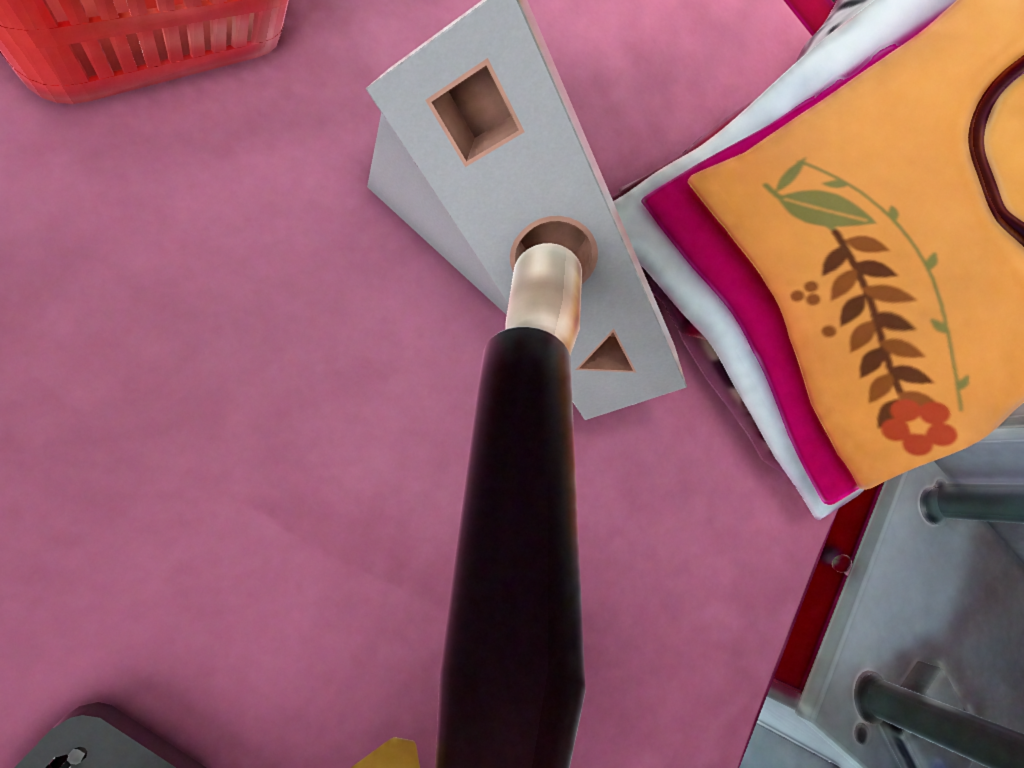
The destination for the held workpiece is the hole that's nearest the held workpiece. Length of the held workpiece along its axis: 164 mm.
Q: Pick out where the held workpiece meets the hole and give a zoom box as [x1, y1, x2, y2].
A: [390, 150, 730, 490]
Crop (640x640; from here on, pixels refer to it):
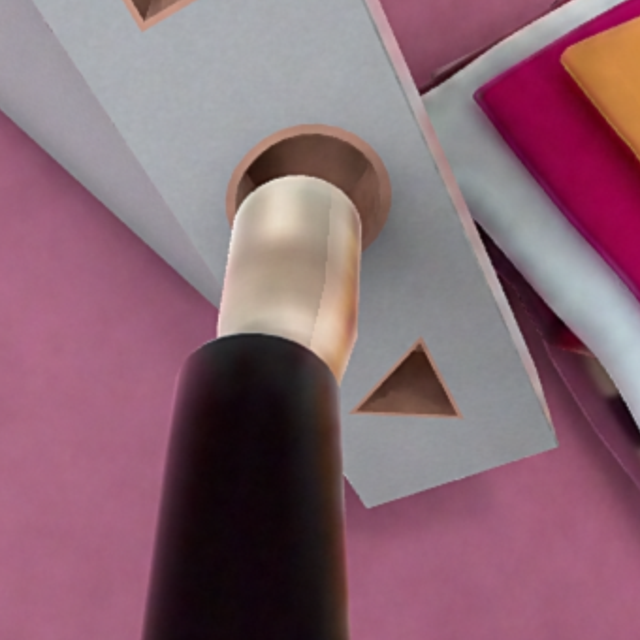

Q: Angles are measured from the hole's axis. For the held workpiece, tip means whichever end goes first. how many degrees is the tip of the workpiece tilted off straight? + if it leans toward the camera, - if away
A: +2°
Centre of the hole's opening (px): [307, 202]
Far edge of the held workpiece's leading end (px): [296, 281]
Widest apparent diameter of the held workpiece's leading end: 126 px
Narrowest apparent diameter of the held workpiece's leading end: 108 px
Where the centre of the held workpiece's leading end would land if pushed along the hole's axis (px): [296, 188]

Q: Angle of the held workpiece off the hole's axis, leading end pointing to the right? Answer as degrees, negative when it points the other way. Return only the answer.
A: 0
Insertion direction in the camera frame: [0.06, -0.68, 0.73]

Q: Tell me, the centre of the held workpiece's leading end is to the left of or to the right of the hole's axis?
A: Left

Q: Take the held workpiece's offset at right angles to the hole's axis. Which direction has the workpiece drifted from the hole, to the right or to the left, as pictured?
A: It has drifted to the left.

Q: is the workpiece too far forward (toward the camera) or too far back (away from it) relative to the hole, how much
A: too far forward, 3.2 mm

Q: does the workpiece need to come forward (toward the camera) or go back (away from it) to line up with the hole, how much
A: back, 3.2 mm
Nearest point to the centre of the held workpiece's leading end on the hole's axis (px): [308, 244]
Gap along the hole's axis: 15.7 mm
